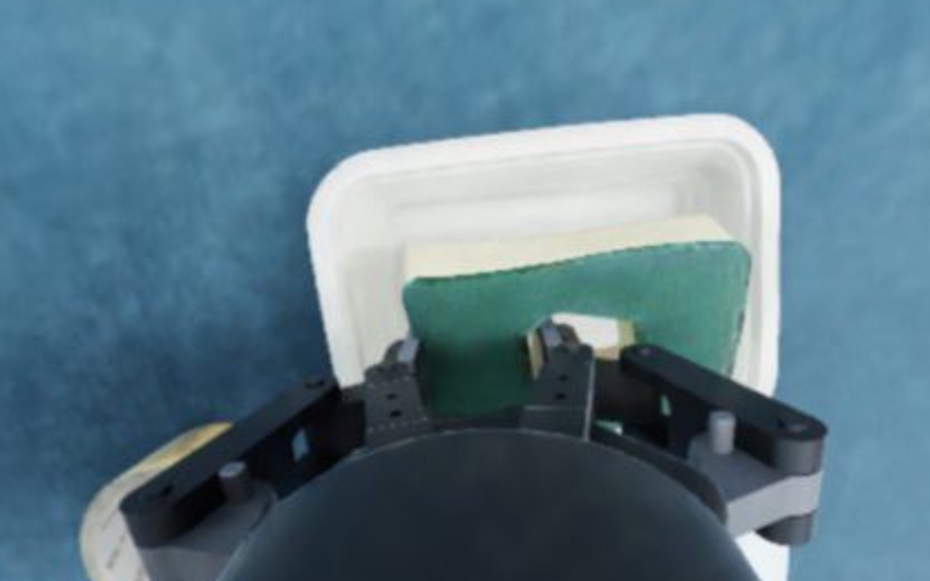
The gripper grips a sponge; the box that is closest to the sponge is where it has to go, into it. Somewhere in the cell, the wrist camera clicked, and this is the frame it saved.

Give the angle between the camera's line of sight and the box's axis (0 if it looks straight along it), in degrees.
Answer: 10
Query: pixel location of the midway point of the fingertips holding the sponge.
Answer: (483, 350)
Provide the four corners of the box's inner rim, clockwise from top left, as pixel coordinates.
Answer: (319, 174), (763, 131), (759, 408), (366, 446)
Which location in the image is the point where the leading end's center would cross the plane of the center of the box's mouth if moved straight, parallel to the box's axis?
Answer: (557, 313)
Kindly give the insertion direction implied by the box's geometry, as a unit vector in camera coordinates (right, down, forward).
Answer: [-0.02, -0.24, 0.97]
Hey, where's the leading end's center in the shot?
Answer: (560, 319)
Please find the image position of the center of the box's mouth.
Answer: (553, 298)
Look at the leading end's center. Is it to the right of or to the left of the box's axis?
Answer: right
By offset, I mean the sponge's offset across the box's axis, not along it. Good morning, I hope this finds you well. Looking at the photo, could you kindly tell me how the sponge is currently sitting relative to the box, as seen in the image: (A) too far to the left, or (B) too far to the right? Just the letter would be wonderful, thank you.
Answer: B
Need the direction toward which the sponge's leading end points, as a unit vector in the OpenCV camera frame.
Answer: [-0.08, -0.54, 0.84]
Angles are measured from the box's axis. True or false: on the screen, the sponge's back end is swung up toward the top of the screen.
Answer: False
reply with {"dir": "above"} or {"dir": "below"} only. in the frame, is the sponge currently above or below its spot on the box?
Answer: {"dir": "below"}
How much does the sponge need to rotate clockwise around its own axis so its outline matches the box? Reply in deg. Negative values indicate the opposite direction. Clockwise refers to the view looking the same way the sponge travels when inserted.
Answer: 0
